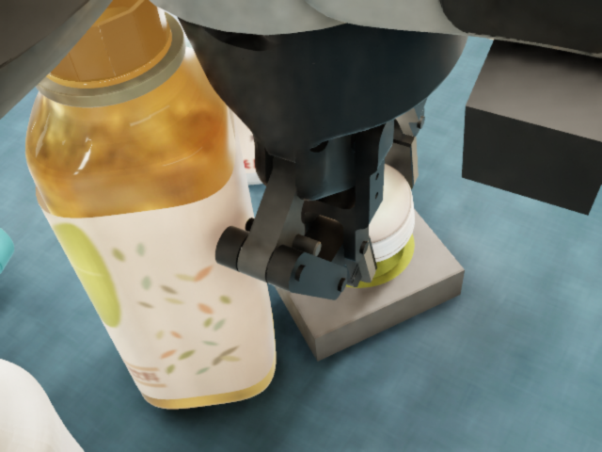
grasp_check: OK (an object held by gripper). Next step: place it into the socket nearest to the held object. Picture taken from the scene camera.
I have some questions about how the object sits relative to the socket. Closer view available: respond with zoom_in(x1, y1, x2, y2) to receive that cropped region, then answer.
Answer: zoom_in(330, 130, 530, 330)
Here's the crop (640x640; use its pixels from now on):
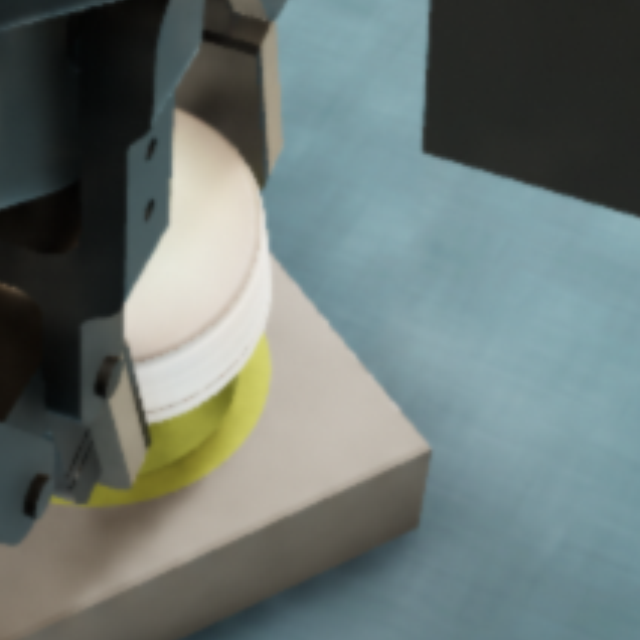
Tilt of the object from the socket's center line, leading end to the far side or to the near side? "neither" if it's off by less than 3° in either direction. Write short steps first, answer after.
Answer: Leading end at [120, 290]
10 mm back along its center line: [113, 256]
If it were straight, that would be at [120, 240]
The difference has a component of 14.2 px to the near side
At about 5.58 px/mm, that's 14.2 / 5.58 = 2.5 mm
Its upper end leans asin(2.5 / 10) = 14° that way, so its leading end points to the far side
Final answer: far side
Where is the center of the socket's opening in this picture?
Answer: [92, 362]
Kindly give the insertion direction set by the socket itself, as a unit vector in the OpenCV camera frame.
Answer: [0.08, 0.65, 0.76]
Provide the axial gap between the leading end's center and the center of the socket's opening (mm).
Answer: 18.2 mm
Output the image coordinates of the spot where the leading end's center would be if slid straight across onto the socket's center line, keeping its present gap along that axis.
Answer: [91, 279]
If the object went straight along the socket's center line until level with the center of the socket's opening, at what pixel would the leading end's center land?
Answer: [120, 373]
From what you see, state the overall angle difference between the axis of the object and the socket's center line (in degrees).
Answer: 16°
